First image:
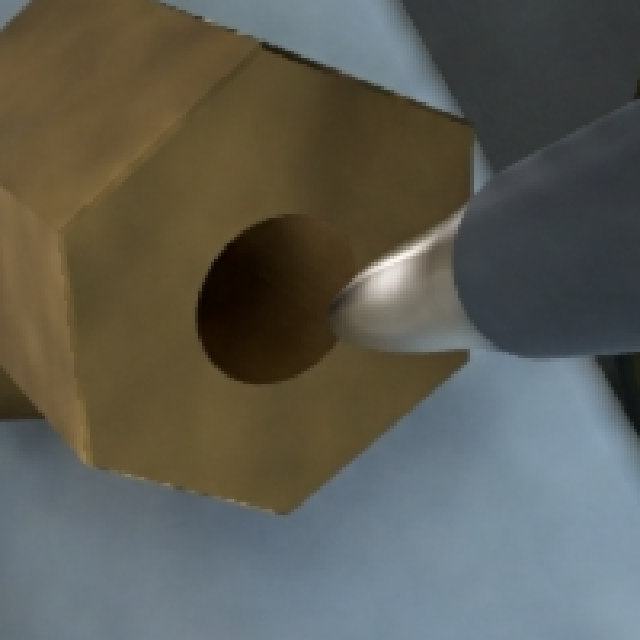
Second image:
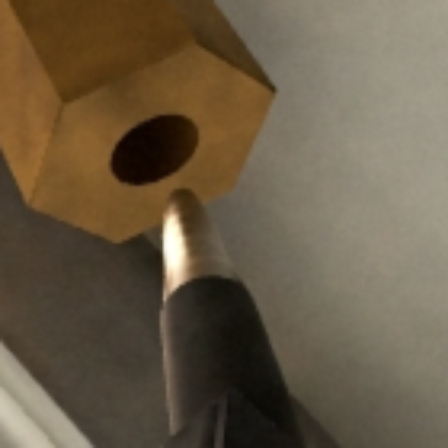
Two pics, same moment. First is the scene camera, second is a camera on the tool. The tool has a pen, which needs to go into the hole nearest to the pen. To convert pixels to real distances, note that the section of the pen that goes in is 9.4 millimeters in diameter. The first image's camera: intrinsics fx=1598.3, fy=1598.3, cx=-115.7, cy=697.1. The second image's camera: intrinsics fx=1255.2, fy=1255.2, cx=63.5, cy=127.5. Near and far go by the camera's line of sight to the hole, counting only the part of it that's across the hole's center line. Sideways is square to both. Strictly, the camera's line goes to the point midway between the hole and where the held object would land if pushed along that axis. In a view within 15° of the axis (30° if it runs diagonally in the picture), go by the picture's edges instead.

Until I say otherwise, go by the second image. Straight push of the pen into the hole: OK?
No. Swing the pen's back end 9° to the right and 24° away from the viewer, pivoting on its leading end. Move the pen 2.1 mm away from the viewer. Then push it straight in.
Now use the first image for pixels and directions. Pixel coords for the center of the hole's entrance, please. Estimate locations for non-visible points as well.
[277, 301]
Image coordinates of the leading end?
[352, 316]
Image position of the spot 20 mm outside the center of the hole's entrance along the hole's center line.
[418, 399]
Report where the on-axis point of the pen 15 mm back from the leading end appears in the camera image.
[463, 283]
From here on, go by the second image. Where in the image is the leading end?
[181, 199]
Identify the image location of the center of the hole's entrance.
[154, 150]
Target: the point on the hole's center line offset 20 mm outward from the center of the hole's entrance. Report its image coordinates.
[222, 266]
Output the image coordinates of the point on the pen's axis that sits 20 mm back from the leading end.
[203, 295]
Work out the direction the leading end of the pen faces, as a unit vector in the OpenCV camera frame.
[-0.04, -0.46, 0.88]
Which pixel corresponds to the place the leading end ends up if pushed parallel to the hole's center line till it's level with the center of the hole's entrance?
[148, 142]
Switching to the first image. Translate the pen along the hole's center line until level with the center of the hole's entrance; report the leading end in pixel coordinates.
[284, 272]
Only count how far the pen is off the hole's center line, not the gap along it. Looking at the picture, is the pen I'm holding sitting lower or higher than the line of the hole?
higher
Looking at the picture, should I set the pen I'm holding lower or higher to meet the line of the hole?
lower
